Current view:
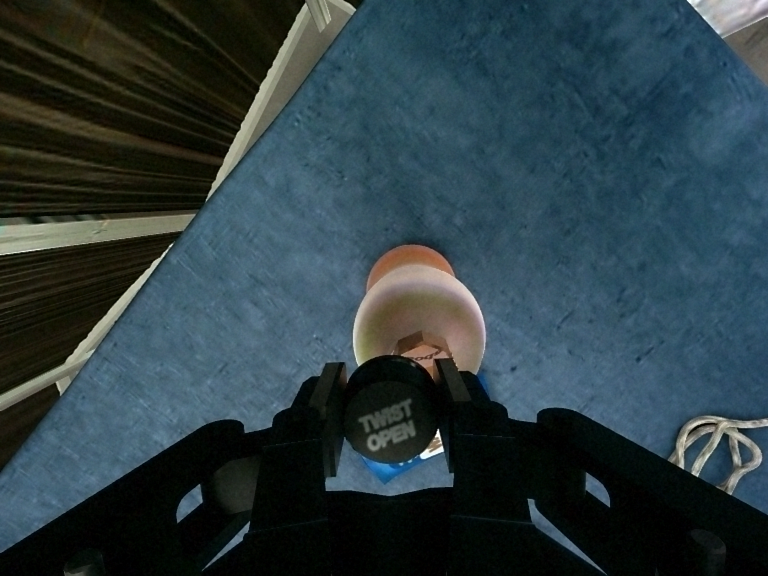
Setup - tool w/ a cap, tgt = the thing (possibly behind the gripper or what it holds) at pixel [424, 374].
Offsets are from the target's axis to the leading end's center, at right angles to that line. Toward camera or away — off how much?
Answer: 1.2 mm away from the camera.
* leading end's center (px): (390, 398)
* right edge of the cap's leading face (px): (437, 393)
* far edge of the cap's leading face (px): (395, 439)
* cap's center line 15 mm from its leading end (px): (391, 420)
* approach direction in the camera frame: [0.02, -0.20, 0.98]
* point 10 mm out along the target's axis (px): (426, 385)
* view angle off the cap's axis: 27°
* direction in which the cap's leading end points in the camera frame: [0.01, -0.22, 0.97]
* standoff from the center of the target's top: 15.0 mm
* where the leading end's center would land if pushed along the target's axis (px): (390, 380)
